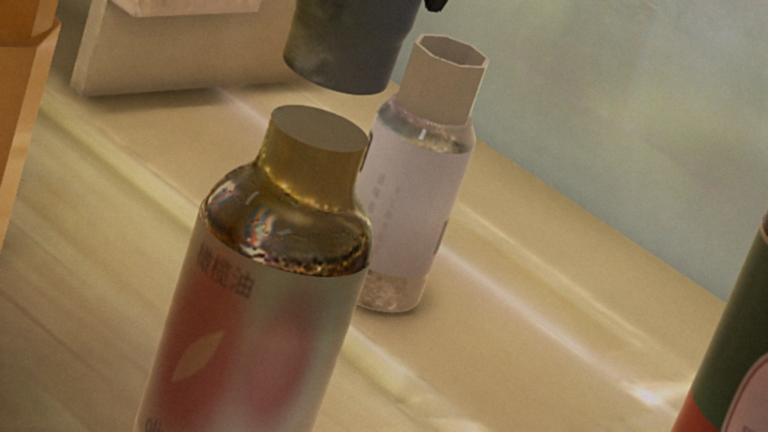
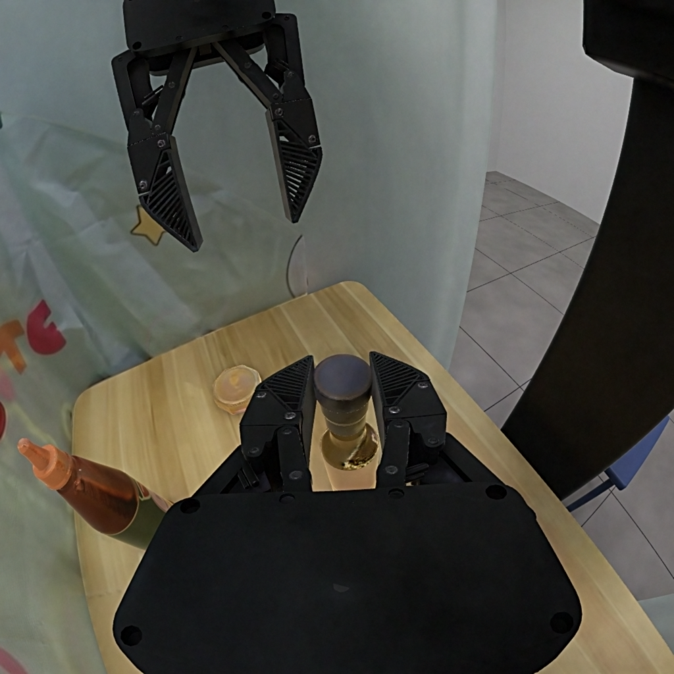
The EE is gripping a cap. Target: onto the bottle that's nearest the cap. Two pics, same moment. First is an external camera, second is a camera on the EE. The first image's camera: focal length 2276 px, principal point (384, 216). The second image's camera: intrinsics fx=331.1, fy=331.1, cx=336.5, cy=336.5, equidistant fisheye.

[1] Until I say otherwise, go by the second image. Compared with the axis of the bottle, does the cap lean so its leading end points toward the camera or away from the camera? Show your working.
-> If it were straight, the cap would be seen about 30° from end-on
It's seen about 32° from end-on
Its top leans 32 - 30 = 2° away from the camera, so its leading end points toward the camera
Final answer: toward

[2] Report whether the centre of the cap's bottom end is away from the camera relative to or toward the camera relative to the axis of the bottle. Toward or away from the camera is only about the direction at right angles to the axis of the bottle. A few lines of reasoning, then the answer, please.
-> The second image: leading end at (345, 418), bottle at (347, 425)
The first image: leading end at (334, 70), bottle at (320, 128)
Let g be the gap along the axis, d the offset away from the second image's camera, and s the offset to the right in the second image
s ≈ -0.6 mm
In the second image it looks 4.4 mm out along the axis: 0.48 g + 0.88 d = 4.4
In the first image it looks 14.5 mm out along the axis: 0.93 g - 0.33 d - 0.17 s = 14.5
Solving: g = 14.5 mm, d = -2.9 mm
Final answer: toward
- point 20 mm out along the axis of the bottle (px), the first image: (343, 54)
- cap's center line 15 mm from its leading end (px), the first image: (352, 14)
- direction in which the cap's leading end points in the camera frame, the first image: [-0.29, 0.86, 0.43]
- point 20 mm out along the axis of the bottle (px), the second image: (345, 410)
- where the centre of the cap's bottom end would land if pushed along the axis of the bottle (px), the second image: (346, 429)
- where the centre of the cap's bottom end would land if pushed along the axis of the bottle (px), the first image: (318, 122)
